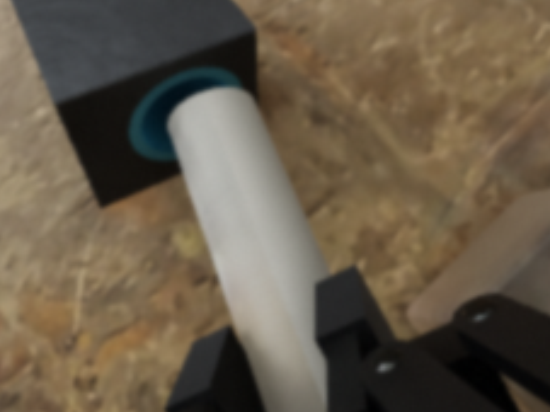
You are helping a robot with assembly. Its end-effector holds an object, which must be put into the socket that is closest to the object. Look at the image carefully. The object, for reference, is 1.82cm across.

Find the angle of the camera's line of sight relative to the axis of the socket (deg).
50 degrees
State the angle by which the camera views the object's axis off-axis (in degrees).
58 degrees
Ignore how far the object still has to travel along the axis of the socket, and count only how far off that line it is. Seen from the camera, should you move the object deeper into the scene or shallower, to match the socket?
Deeper
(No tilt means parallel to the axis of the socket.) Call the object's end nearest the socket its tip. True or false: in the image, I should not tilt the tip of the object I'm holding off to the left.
False
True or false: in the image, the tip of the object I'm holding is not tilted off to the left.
True
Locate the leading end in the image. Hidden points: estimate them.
(211, 114)
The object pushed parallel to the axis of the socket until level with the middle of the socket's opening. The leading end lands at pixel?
(201, 99)
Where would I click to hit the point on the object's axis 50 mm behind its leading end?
(308, 365)
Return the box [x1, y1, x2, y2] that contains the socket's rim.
[141, 77, 232, 152]
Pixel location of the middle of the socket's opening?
(188, 116)
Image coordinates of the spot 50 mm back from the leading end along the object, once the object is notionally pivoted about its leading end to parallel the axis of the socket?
(355, 331)
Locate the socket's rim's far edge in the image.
(205, 141)
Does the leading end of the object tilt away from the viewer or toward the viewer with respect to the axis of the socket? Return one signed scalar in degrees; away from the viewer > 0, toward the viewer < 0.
-6
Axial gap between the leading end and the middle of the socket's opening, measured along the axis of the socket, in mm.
4.9 mm
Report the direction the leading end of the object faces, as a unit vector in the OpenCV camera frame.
[-0.34, -0.80, 0.49]
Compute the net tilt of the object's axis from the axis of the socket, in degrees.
12 degrees
